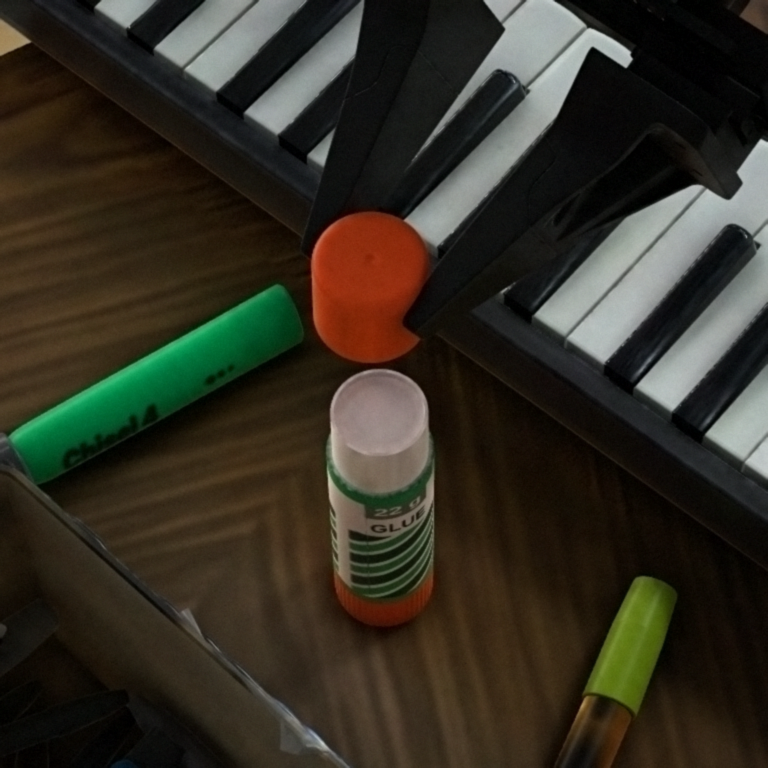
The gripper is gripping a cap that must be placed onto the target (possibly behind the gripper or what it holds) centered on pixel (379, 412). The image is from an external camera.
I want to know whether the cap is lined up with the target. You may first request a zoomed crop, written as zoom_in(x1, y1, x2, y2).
zoom_in(210, 160, 520, 470)
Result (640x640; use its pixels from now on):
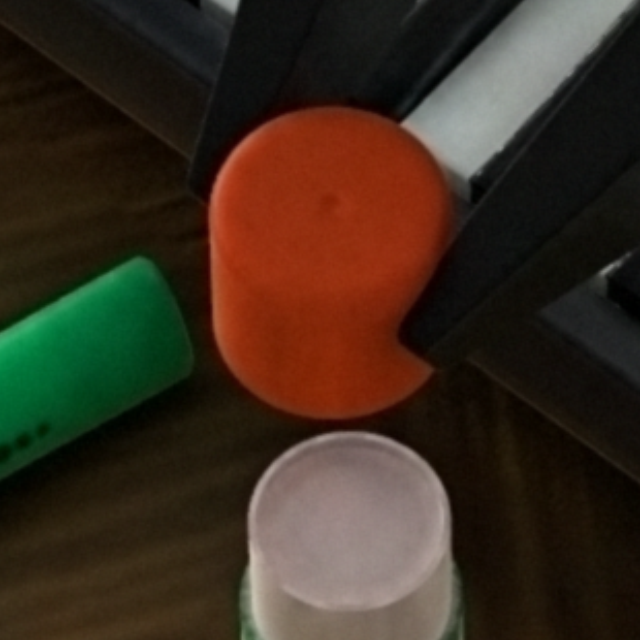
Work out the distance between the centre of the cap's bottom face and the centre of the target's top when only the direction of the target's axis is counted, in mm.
34.5 mm
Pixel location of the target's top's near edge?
[352, 612]
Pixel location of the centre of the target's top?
[349, 520]
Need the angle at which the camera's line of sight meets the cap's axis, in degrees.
30°
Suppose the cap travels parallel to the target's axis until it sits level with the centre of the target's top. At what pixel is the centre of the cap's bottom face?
[337, 466]
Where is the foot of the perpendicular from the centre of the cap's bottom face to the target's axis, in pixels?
[345, 371]
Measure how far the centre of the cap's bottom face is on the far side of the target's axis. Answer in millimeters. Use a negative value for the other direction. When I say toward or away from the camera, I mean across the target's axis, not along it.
6.9
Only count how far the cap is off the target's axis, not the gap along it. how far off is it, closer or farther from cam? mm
farther, 6.9 mm
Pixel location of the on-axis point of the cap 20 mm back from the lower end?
[331, 220]
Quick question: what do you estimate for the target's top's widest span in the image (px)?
203 px
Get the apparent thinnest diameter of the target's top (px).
179 px
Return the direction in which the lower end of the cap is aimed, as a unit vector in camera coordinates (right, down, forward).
[0.01, 0.48, 0.88]
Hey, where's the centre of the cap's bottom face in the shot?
[332, 316]
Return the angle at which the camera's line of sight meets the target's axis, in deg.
28°
